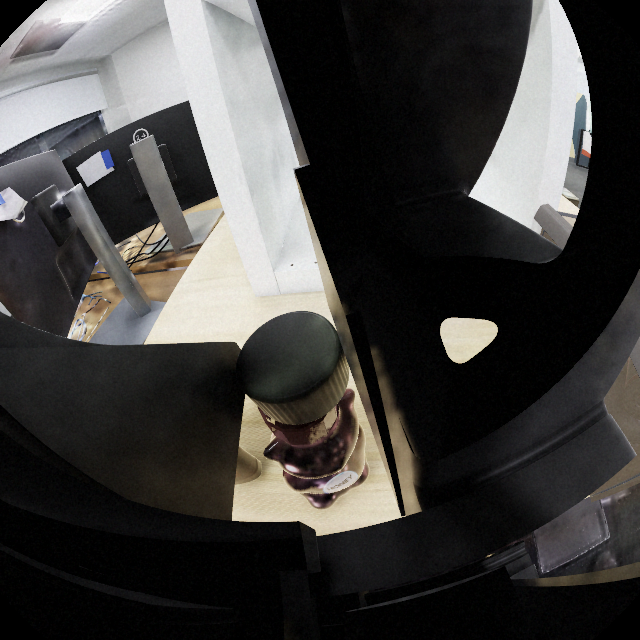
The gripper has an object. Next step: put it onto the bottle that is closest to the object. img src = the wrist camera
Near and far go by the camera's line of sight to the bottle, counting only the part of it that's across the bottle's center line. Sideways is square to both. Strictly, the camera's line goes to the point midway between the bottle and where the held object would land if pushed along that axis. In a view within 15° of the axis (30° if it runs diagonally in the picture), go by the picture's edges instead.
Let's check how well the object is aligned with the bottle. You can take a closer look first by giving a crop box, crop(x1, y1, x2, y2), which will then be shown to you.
crop(220, 290, 430, 500)
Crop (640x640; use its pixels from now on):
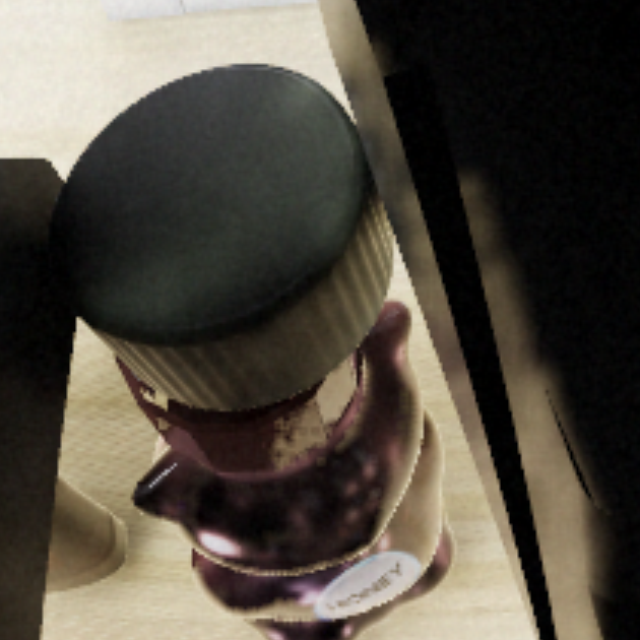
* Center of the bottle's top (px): [227, 324]
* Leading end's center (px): [246, 267]
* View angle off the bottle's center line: 32°
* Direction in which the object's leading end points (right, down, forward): [0.25, 0.60, 0.76]
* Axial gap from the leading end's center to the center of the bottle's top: 14 mm
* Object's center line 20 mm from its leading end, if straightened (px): [210, 169]
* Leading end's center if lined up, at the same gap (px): [203, 271]
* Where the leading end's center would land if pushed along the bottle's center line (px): [266, 322]
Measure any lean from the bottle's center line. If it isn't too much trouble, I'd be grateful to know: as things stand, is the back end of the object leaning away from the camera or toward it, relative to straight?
Toward
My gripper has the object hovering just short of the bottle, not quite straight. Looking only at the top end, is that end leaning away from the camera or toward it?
Toward the camera.
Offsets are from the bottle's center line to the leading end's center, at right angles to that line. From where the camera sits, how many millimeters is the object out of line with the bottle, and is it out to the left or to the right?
5 mm, to the right
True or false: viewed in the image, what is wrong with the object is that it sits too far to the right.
True
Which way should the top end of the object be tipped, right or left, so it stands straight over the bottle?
It should be tipped right.
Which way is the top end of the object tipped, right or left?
It's tipped left.
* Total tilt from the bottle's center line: 8°
